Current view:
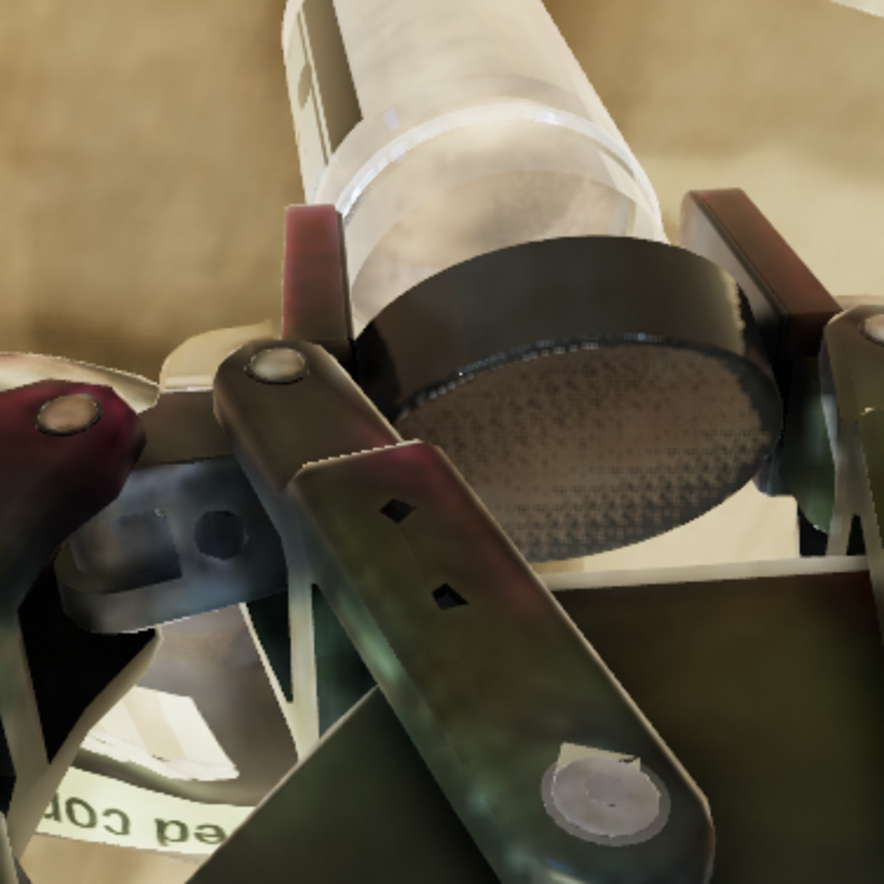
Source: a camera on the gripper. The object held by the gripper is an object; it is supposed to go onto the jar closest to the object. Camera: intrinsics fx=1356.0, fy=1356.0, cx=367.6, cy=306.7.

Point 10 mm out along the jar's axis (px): (531, 375)
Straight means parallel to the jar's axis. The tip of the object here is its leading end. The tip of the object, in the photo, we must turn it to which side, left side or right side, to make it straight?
left
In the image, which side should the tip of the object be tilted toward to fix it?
Left
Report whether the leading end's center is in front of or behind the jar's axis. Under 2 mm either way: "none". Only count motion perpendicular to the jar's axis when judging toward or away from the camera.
none
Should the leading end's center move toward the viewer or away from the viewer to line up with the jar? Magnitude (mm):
Away, 1 mm
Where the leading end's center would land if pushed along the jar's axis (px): (526, 315)
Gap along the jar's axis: 10 mm
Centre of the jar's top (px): (513, 323)
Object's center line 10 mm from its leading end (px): (563, 446)
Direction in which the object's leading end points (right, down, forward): [-0.10, -0.79, 0.60]
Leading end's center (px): (545, 367)
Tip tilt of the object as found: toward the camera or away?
As found, the tip is tilted 19° toward the camera.
